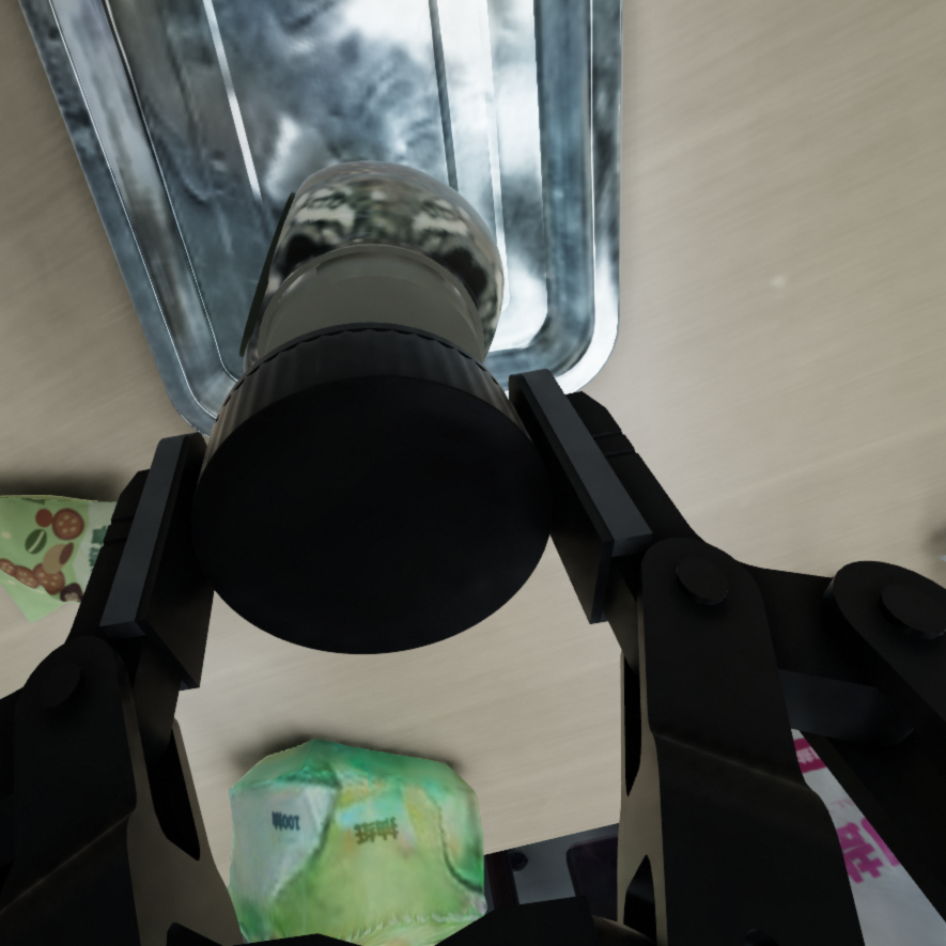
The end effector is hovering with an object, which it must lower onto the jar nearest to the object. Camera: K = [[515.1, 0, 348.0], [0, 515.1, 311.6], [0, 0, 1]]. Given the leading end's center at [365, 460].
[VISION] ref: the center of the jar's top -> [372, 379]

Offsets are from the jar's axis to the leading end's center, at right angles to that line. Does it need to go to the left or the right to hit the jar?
right

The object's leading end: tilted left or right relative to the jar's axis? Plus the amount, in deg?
3° left

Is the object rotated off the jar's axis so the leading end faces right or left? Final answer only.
Left

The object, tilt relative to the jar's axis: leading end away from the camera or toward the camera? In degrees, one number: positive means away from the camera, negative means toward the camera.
0

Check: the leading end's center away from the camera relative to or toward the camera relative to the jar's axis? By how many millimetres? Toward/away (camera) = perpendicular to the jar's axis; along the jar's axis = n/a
4.1 mm away

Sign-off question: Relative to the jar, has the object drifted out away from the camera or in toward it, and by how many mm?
Out away from the camera, 4.1 mm
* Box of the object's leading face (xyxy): [211, 322, 516, 571]
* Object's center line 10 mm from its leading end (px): [368, 495]
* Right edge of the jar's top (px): [483, 377]
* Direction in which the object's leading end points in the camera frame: [-0.04, -0.38, 0.92]
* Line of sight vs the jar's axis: 30°
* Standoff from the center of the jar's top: 26.1 mm
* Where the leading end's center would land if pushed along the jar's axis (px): [364, 394]
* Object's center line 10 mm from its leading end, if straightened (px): [365, 495]
